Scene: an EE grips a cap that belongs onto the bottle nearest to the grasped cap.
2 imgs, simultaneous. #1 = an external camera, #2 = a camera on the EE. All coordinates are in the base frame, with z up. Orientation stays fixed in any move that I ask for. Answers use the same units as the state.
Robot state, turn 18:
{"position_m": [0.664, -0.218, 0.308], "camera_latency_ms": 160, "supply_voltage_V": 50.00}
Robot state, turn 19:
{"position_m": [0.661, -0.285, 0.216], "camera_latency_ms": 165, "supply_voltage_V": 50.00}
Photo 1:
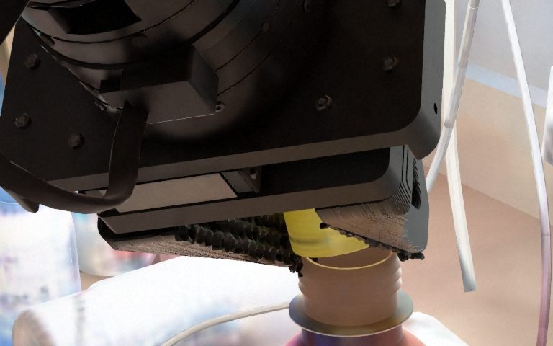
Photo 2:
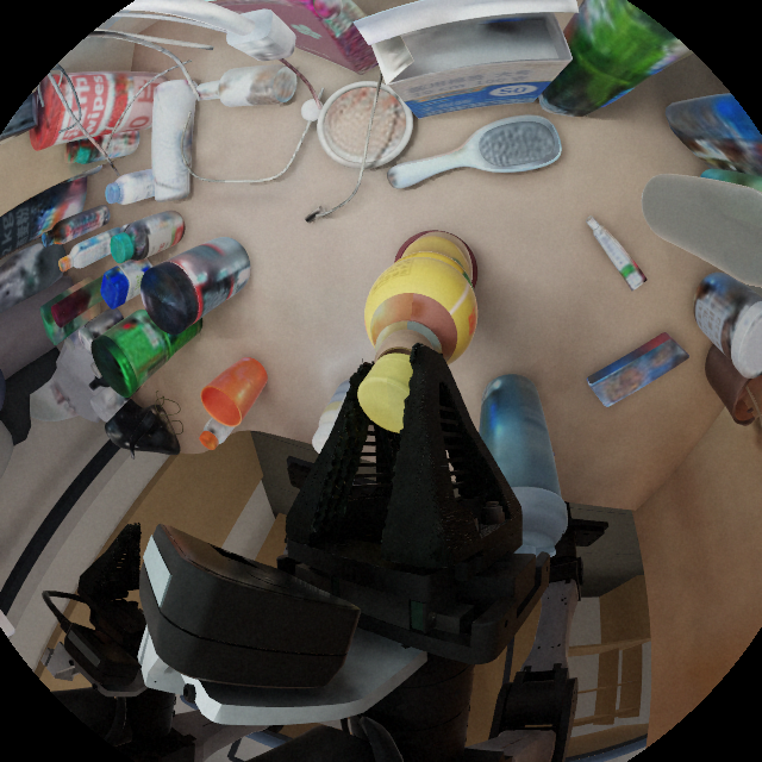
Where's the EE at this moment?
[0.661, -0.285, 0.216]

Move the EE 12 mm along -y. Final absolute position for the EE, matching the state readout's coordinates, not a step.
[0.661, -0.297, 0.216]

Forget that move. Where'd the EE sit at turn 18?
[0.664, -0.218, 0.308]
